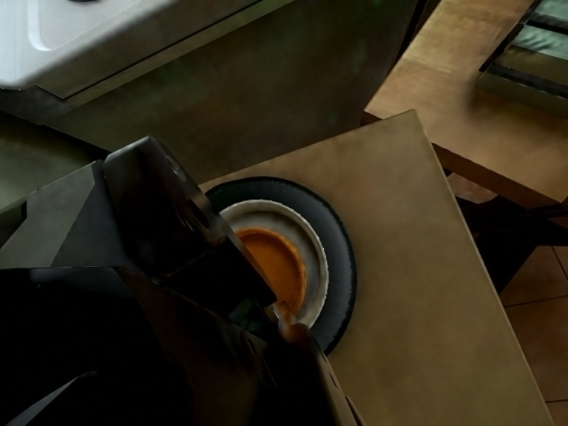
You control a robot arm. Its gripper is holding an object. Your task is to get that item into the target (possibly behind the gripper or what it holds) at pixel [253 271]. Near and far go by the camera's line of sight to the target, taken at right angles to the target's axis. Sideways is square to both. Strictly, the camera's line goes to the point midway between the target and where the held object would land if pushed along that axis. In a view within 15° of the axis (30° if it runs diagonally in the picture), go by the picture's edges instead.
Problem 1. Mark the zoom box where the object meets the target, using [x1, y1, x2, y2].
[170, 166, 430, 426]
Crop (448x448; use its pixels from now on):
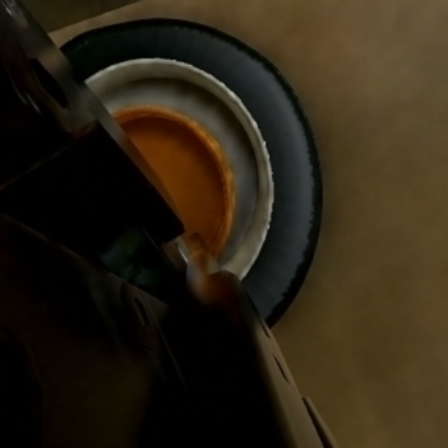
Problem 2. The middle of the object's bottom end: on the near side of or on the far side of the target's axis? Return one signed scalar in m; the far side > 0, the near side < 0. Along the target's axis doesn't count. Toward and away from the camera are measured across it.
-0.0043
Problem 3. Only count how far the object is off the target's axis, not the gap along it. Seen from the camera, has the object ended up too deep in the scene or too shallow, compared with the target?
Too shallow
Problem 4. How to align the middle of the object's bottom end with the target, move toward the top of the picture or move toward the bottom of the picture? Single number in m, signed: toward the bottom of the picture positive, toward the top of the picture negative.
-0.0048
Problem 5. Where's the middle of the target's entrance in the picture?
[143, 181]
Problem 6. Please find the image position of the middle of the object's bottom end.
[153, 191]
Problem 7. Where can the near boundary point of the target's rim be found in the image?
[251, 129]
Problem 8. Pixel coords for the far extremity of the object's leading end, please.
[86, 222]
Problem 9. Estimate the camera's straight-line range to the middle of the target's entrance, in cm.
13.4 cm
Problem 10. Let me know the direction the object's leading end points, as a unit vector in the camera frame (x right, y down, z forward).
[0.24, 0.12, 0.96]
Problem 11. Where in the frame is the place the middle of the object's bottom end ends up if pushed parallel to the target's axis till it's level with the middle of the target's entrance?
[158, 188]
